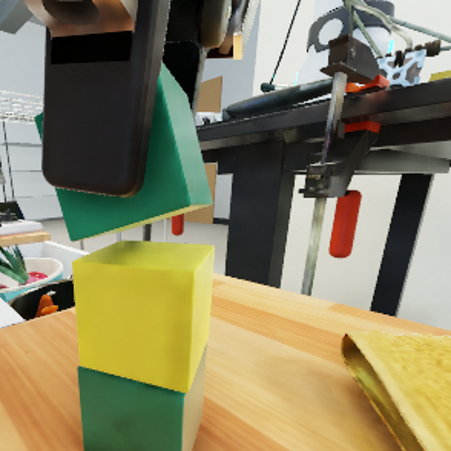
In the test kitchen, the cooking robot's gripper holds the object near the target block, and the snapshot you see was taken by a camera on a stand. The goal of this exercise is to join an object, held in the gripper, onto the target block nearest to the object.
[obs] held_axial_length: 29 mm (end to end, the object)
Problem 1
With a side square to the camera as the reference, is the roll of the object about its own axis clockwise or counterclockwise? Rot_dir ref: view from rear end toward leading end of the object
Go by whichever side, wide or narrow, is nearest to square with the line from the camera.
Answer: clockwise
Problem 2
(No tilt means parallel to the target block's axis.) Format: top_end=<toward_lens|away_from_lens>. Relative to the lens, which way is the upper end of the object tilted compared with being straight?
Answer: top_end=away_from_lens
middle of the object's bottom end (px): [147, 222]
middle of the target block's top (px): [149, 251]
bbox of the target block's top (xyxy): [69, 239, 215, 271]
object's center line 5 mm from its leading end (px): [142, 202]
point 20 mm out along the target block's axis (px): [149, 170]
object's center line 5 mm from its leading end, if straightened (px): [147, 201]
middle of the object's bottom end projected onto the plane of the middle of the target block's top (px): [147, 251]
